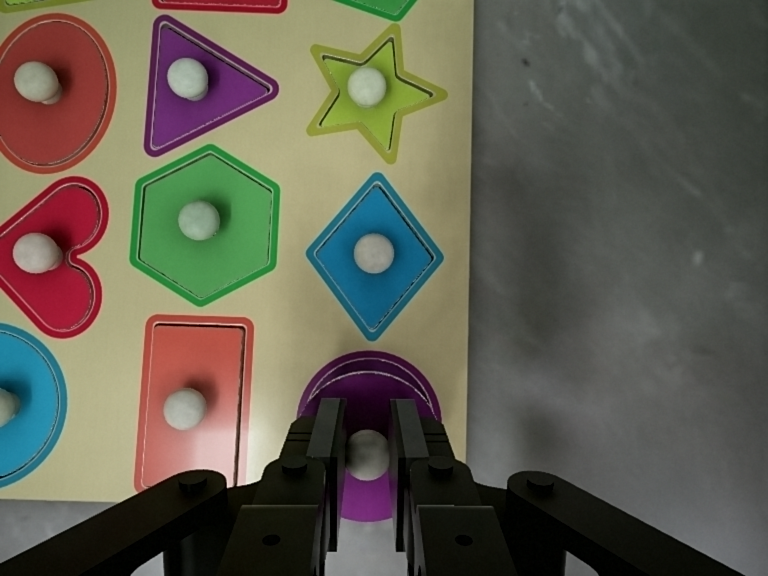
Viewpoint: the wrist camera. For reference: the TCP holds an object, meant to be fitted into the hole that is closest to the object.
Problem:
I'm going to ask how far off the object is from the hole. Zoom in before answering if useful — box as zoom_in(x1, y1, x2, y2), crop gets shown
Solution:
zoom_in(260, 340, 490, 570)
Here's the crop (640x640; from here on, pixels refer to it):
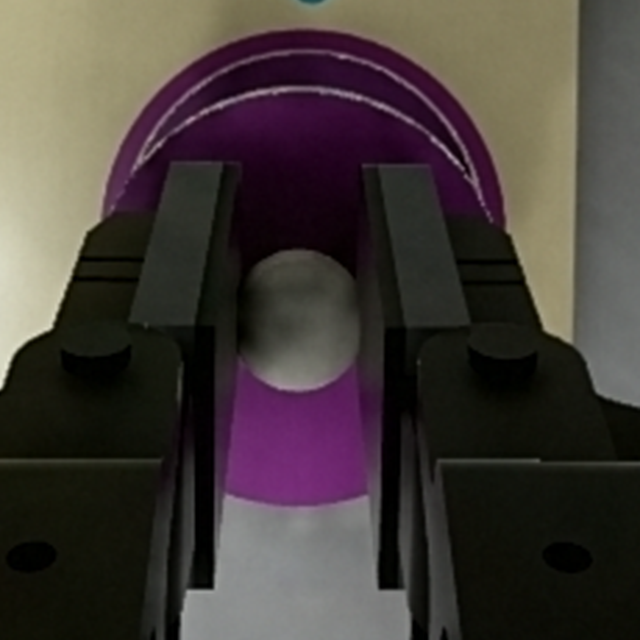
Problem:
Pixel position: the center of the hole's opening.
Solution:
(303, 233)
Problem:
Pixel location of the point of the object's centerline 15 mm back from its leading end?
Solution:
(297, 331)
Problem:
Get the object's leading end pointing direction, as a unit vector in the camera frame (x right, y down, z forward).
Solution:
[-0.02, 0.02, 1.00]
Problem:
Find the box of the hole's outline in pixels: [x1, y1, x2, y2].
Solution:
[126, 56, 482, 418]
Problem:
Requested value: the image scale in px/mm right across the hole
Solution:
8.3
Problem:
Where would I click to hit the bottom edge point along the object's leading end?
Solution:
(299, 495)
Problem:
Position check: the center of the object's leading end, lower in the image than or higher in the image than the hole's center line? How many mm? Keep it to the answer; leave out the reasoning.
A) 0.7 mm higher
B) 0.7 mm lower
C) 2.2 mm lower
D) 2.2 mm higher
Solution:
C
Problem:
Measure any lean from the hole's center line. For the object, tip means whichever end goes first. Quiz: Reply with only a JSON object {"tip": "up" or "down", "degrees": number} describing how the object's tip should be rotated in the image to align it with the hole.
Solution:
{"tip": "down", "degrees": 5}
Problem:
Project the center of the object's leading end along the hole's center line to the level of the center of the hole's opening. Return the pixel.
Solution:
(302, 251)
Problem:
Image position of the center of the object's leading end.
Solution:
(299, 290)
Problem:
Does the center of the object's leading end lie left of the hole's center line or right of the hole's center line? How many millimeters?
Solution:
Left, 0.1 mm
